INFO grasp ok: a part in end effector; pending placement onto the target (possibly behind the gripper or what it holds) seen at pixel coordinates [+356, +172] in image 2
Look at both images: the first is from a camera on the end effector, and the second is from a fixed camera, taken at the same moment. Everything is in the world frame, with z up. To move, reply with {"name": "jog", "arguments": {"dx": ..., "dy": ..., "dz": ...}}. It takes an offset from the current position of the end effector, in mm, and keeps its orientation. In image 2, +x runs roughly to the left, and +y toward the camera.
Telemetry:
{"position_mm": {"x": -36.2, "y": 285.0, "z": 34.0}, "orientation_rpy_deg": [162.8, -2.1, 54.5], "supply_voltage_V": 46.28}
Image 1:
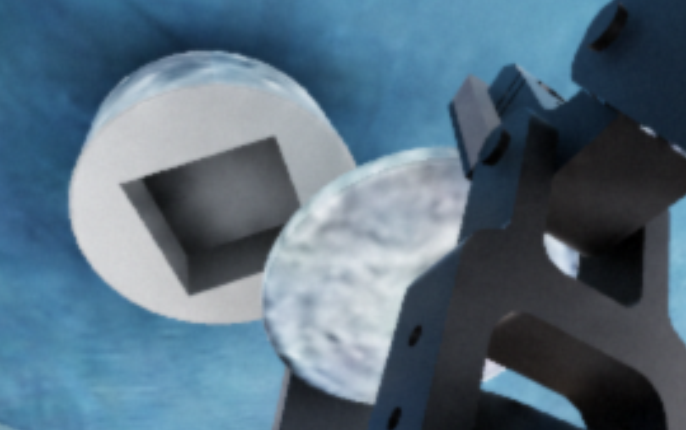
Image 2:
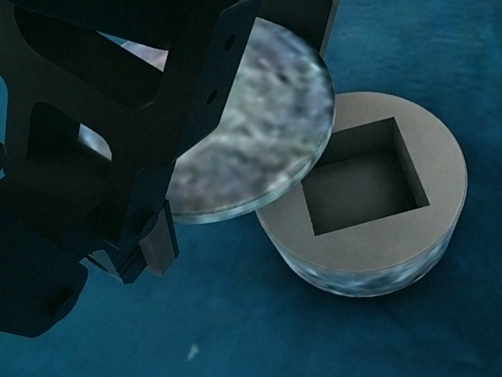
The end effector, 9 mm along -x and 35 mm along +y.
{"name": "jog", "arguments": {"dx": -9.0, "dy": 35.0, "dz": 0.0}}
